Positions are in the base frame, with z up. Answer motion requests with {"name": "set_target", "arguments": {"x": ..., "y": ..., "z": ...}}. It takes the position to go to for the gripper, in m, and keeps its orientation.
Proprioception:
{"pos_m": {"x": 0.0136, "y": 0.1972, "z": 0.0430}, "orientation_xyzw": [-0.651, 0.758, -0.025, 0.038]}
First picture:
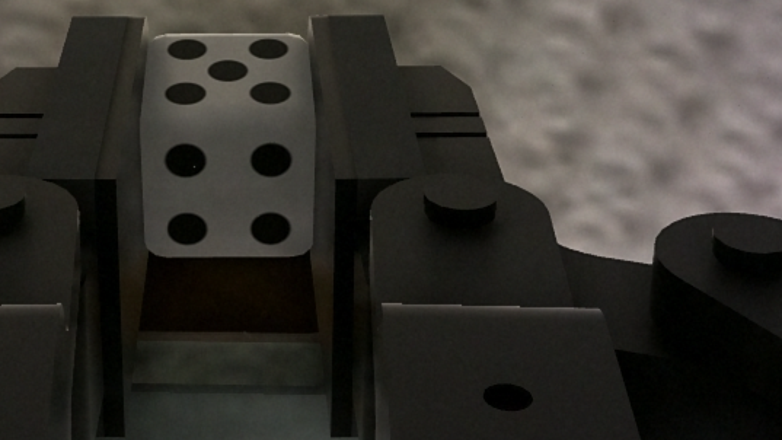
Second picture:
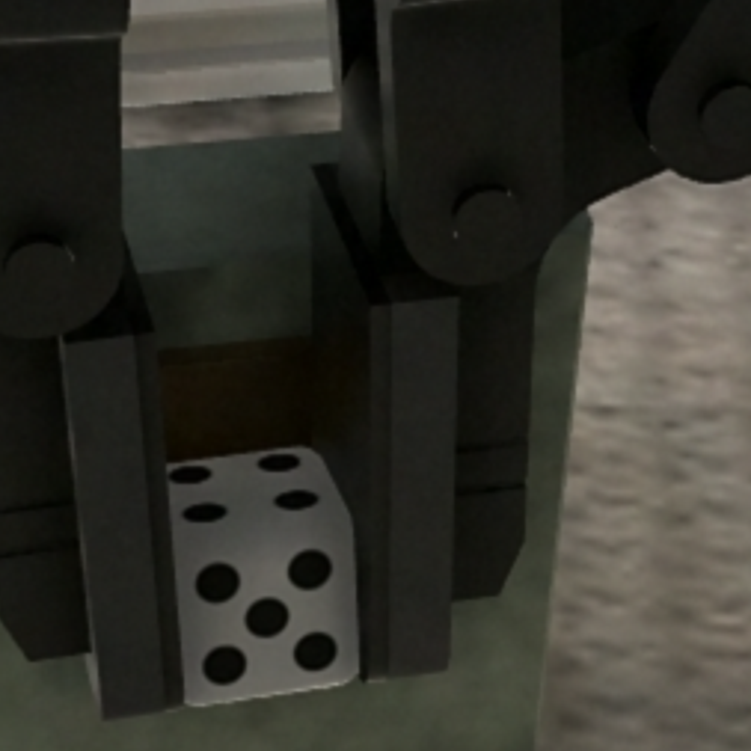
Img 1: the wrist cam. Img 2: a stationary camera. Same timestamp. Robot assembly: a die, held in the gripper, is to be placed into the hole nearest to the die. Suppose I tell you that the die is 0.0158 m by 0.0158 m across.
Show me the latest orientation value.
[-0.651, 0.758, -0.025, 0.038]
